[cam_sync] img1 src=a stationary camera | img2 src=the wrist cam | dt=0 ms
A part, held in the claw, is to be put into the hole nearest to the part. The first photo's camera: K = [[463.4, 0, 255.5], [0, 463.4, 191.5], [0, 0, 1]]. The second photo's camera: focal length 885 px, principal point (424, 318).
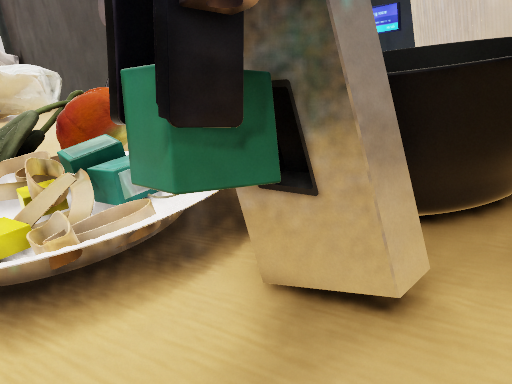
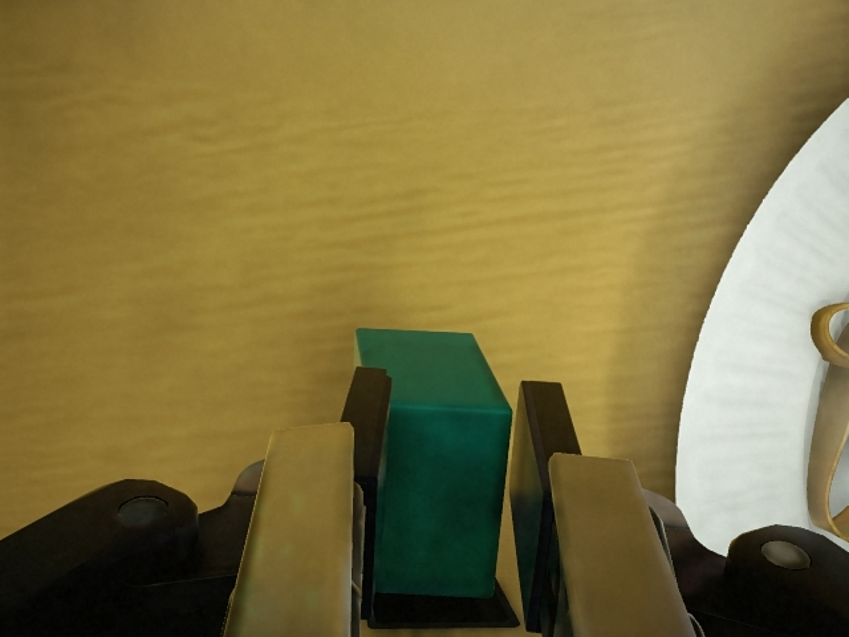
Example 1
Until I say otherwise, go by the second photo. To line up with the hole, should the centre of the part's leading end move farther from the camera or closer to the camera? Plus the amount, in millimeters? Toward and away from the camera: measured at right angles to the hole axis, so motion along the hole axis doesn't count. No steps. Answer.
Farther, 6 mm
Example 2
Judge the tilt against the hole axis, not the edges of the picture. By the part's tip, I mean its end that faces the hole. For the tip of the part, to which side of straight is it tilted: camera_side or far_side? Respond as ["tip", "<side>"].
["tip", "far_side"]
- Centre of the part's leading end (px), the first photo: (251, 126)
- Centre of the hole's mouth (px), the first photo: (272, 137)
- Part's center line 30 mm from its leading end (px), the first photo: (162, 124)
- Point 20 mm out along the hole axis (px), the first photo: (227, 154)
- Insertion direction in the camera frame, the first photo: [0.68, -0.31, 0.67]
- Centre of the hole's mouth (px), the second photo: (428, 582)
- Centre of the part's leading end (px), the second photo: (414, 540)
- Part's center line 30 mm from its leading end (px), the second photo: (420, 389)
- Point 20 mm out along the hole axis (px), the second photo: (425, 479)
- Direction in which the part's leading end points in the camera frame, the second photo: [-0.03, 0.93, 0.36]
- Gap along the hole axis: 11 mm
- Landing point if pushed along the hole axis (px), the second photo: (416, 597)
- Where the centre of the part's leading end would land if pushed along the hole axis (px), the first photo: (274, 119)
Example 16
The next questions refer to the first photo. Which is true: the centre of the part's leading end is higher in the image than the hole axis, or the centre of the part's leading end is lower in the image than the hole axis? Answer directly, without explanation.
Higher
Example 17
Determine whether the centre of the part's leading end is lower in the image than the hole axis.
No
